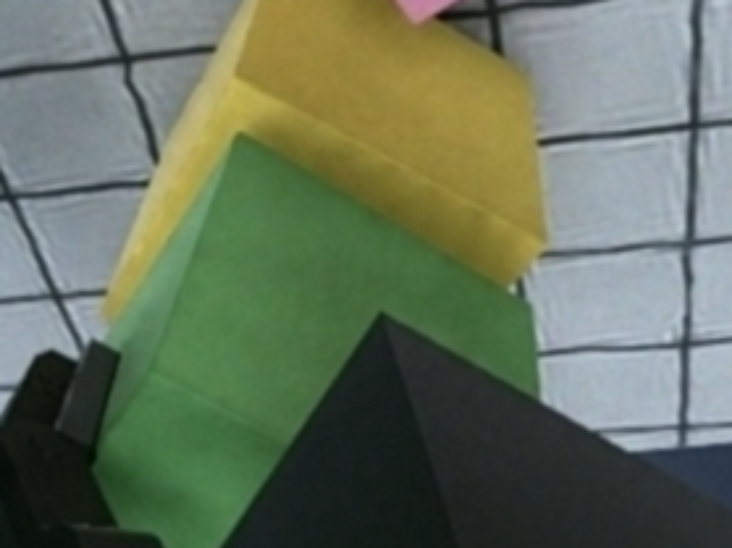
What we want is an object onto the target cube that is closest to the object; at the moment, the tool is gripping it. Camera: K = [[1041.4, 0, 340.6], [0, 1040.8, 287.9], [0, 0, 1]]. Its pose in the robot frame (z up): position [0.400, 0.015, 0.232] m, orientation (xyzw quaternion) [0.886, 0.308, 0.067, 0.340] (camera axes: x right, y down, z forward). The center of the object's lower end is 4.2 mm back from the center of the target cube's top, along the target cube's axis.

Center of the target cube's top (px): (310,285)
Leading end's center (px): (300,333)
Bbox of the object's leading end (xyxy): [87, 125, 533, 495]
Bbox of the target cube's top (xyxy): [94, 76, 551, 442]
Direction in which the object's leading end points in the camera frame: [0.09, -0.58, 0.81]
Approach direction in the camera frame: [0.09, -0.64, 0.76]
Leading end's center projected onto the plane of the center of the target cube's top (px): (302,319)
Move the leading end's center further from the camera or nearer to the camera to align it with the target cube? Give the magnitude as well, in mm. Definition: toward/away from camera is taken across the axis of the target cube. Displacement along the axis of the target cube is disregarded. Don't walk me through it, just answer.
Nearer, 10.2 mm
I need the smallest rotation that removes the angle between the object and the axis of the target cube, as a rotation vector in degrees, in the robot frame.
[4, 3, 0]
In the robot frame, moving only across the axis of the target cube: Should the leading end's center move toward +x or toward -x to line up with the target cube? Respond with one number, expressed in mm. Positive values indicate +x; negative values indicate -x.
-4.3
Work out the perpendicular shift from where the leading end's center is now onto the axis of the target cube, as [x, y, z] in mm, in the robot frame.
[-4.3, 9.2, 0.0]
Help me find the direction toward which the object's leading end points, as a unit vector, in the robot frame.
[0.05, -0.07, -1.00]
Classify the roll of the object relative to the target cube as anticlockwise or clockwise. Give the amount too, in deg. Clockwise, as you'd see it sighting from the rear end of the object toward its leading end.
Clockwise, 2.4°
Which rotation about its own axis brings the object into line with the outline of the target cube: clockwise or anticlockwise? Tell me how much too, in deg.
Anticlockwise, 2.4°
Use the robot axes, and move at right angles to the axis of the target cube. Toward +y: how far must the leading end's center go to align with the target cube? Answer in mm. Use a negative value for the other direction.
9.2
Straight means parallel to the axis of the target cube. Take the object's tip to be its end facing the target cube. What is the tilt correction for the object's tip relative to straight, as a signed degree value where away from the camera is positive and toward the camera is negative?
-5.0°
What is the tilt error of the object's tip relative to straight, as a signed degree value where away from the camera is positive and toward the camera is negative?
+5.0°
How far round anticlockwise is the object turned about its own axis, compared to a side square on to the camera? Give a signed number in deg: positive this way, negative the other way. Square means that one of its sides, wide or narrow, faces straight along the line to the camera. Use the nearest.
-22.3
